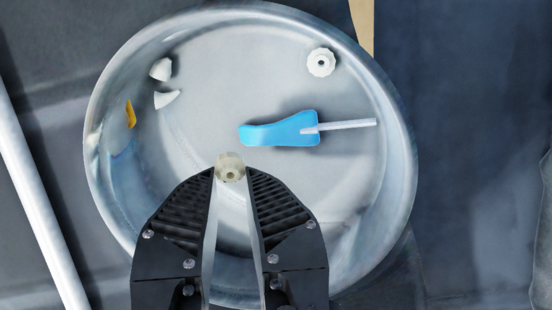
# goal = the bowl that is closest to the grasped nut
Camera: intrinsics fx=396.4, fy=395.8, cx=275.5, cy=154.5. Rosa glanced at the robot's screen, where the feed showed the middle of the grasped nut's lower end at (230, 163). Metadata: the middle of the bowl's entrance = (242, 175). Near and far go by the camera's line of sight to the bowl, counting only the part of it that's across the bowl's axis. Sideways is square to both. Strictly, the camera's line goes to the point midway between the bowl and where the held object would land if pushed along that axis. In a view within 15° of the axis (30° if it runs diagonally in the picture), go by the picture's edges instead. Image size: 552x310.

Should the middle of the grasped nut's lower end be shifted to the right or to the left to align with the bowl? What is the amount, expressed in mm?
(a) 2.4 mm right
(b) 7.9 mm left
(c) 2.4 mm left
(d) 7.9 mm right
d
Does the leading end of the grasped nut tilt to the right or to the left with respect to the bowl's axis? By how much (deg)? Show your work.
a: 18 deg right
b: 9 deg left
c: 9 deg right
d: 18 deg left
Leading end at (230, 163)
10 mm back along its center line: (230, 176)
If it were straight, that would be at (224, 171)
The difference has a component of 7.1 px to the right
At about 2.3 px/mm, that's 7.1 / 2.3 = 3.1 mm
Its tail end leans asin(3.1 / 10) = 18° that way, so its leading end points to the left
So: d
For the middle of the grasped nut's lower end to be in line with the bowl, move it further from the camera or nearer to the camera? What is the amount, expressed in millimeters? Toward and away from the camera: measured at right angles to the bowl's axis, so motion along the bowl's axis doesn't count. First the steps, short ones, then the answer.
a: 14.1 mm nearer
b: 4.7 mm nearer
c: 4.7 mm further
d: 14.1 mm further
Leading end at (230, 163), bowl at (242, 175)
Gap along the axis ≈ 5.1 mm
Pushed straight in, it lands at (232, 159)
Its miss has a component of 9.1 px nearer to the camera
Scale that way ≈ 1.92 px/mm
Offset = 9.1 / 1.92 = 4.7 mm
So: c
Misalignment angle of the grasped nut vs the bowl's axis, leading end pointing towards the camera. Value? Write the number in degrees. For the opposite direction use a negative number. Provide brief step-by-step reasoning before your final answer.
Leading end at (230, 163)
10 mm back along its center line: (230, 176)
If it were straight, that would be at (224, 171)
The difference has a component of 2.4 px further from the camera
At about 2.06 px/mm, that's 2.4 / 2.06 = 1.2 mm
Its tail end leans asin(1.2 / 10) = 7° that way, so its leading end points nearer to the camera
So: 7
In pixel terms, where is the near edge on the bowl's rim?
(324, 30)
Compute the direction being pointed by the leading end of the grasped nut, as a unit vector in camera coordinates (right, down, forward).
[-0.11, -0.56, 0.82]
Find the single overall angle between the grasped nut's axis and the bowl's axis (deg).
19
